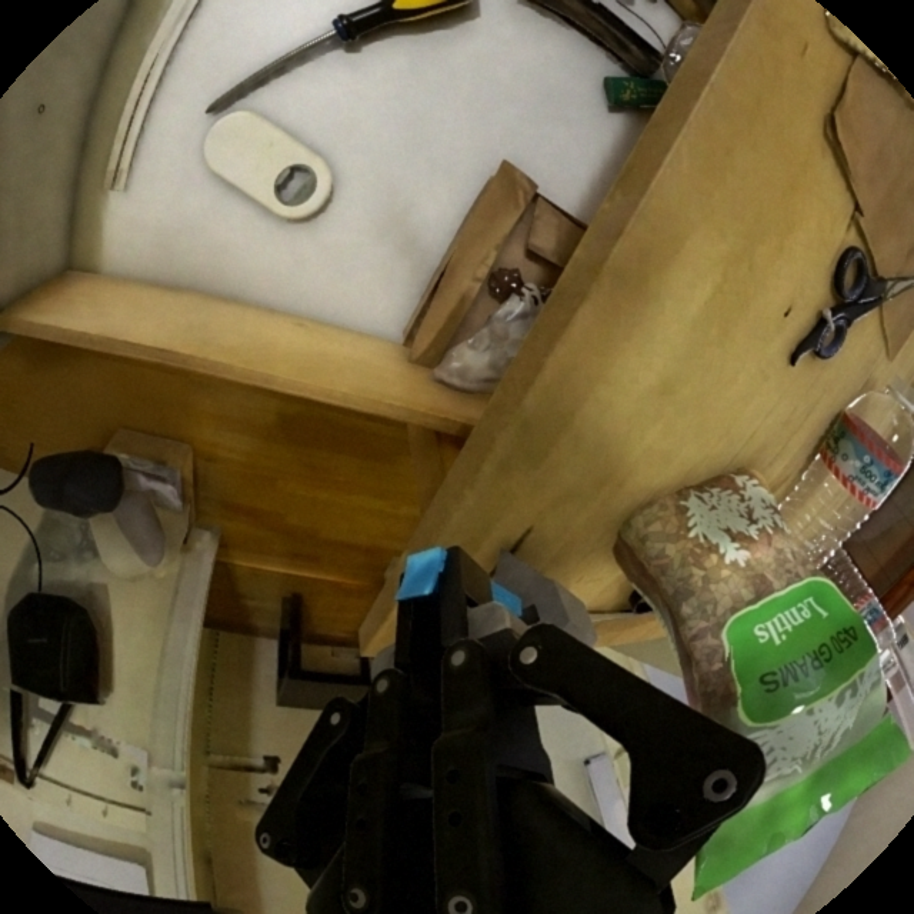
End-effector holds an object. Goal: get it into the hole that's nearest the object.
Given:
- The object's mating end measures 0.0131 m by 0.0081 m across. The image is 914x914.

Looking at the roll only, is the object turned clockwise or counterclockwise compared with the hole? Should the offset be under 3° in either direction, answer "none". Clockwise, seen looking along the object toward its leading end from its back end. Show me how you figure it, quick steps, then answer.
Across its leading end, its midline runs from (507, 601) to (508, 619)
Matched to the hole, that would run from (505, 602) to (510, 619)
So it's rolled about 14° clockwise
=> Clockwise

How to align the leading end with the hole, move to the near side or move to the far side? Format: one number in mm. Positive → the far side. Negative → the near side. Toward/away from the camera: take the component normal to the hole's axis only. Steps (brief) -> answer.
Leading end at (507, 610), hole at (523, 618)
Gap along the axis ≈ 10.3 mm
Pushed straight in, it lands at (518, 616)
Its miss has a component of 5.4 px to the far side
Scale that way ≈ 1.96 px/mm
Offset = 5.4 / 1.96 = 2.8 mm
=> -2.8

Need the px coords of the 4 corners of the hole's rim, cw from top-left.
(507, 616), (534, 603), (540, 620), (512, 633)

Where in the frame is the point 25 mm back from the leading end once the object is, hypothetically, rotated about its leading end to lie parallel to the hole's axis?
(475, 593)
